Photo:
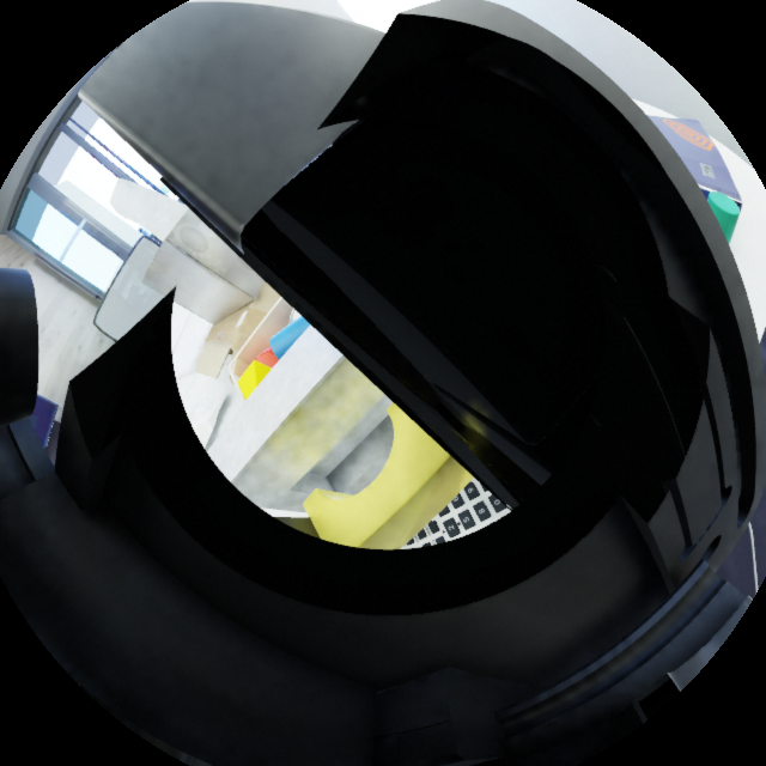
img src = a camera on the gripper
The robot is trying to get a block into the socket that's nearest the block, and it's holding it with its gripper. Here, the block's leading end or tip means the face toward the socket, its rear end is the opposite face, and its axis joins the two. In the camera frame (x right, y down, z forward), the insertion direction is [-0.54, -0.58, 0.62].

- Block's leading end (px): x=372, y=459
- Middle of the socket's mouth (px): x=364, y=447
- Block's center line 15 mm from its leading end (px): x=392, y=487
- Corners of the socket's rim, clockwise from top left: x=401, y=375, x=432, y=405, x=338, y=498, x=289, y=490
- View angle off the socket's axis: 59.5 deg
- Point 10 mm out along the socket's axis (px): x=377, y=465
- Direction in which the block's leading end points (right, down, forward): [-0.51, -0.52, 0.69]
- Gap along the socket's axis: 6.5 mm
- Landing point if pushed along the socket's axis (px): x=364, y=447
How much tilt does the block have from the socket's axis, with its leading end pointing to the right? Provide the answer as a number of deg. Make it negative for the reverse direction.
0.1
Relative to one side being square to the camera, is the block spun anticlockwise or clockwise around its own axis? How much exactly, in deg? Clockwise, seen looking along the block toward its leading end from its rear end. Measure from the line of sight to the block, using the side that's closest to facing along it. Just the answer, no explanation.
22.3 deg anticlockwise
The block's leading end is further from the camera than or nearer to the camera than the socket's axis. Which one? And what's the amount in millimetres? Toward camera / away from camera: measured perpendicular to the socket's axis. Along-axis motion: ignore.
0.1 mm nearer
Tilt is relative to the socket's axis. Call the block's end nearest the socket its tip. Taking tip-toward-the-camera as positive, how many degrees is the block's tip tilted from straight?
-5.8 degrees
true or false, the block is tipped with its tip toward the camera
false
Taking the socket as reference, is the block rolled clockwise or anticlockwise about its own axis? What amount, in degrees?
4.2 deg anticlockwise
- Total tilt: 5.8 deg
